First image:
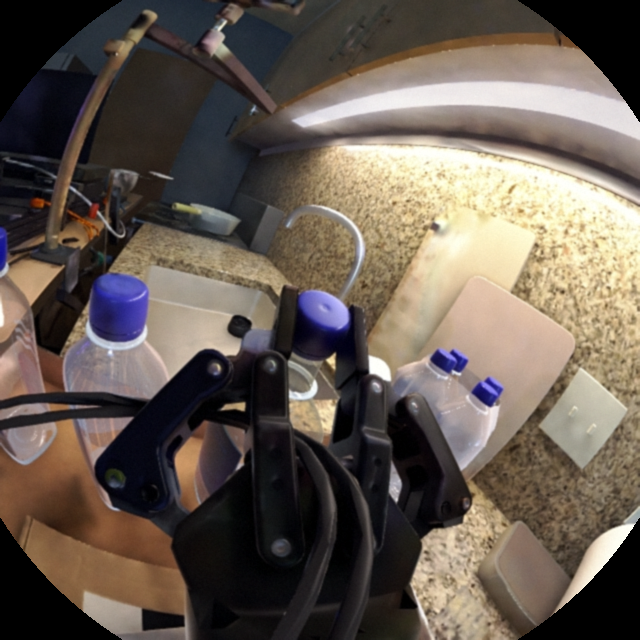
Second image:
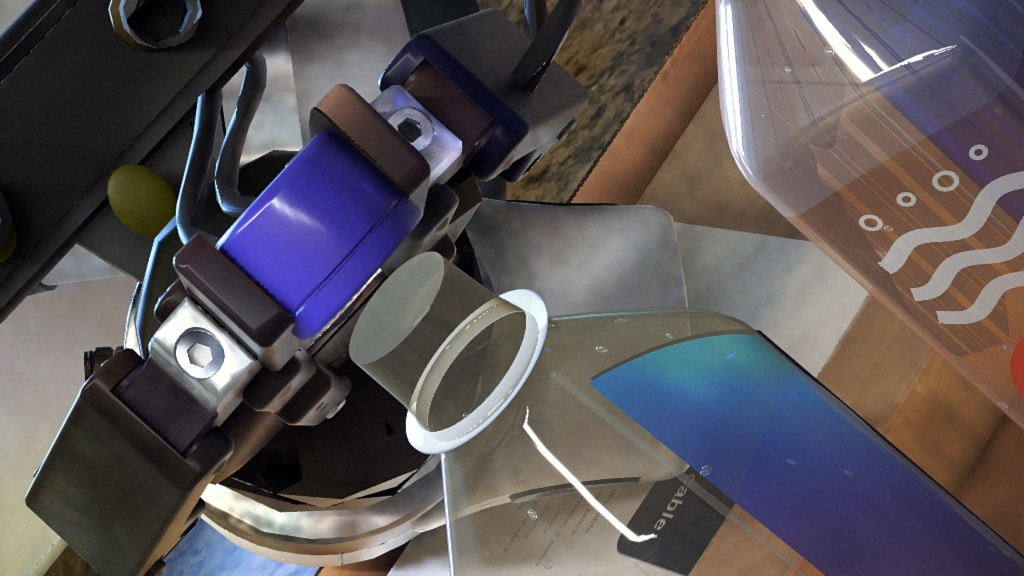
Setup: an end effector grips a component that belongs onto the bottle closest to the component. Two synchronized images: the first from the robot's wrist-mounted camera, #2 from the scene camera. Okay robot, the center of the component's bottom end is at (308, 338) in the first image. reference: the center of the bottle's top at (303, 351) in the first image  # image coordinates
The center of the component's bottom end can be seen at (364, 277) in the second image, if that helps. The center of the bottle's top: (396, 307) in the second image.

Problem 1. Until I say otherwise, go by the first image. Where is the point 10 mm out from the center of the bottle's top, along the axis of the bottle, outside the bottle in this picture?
(311, 335)
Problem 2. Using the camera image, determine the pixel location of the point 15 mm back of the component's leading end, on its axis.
(319, 318)
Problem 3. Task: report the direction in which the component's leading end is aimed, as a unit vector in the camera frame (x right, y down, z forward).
[-0.37, 0.70, 0.61]
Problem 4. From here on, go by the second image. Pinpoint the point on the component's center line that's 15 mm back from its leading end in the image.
(297, 216)
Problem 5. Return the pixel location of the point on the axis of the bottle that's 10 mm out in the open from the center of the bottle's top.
(352, 272)
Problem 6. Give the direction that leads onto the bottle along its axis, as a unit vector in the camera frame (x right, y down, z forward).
[0.70, 0.58, 0.42]
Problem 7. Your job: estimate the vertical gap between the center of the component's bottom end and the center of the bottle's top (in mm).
7.7
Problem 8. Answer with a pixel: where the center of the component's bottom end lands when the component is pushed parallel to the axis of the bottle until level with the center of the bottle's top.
(398, 304)
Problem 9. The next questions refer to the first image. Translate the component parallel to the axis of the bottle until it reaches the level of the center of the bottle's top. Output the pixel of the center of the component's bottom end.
(302, 350)
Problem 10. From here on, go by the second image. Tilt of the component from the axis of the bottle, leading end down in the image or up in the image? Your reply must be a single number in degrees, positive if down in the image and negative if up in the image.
4
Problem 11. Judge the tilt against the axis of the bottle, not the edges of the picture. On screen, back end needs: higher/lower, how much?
Lower, 4°
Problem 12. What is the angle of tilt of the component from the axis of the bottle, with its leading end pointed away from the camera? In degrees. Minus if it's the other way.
-19
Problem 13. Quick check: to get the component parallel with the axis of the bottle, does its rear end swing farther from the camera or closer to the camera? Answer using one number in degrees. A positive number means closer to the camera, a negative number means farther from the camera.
19
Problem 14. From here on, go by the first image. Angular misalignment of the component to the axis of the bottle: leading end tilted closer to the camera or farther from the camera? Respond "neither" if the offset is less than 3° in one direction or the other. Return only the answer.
farther
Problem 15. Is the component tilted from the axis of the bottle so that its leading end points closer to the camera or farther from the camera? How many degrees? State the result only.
19° farther
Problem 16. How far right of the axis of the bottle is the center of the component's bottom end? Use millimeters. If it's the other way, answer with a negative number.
-0.5
